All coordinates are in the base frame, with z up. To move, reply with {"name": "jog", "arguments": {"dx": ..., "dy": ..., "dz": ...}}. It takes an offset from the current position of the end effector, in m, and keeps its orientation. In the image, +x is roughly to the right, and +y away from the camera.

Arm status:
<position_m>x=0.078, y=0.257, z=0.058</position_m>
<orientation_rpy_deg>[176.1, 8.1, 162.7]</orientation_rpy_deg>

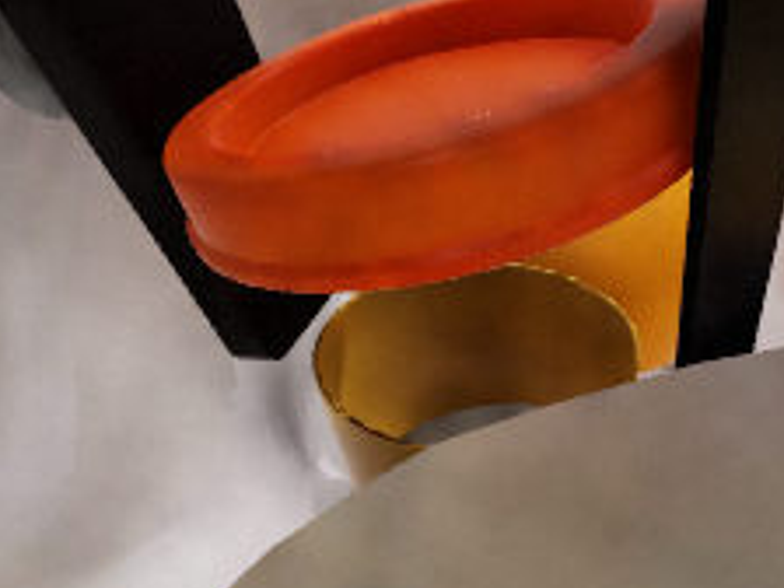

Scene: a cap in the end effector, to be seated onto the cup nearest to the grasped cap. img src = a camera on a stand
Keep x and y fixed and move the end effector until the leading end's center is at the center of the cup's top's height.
{"name": "jog", "arguments": {"dx": 0.000, "dy": 0.000, "dz": -0.024}}
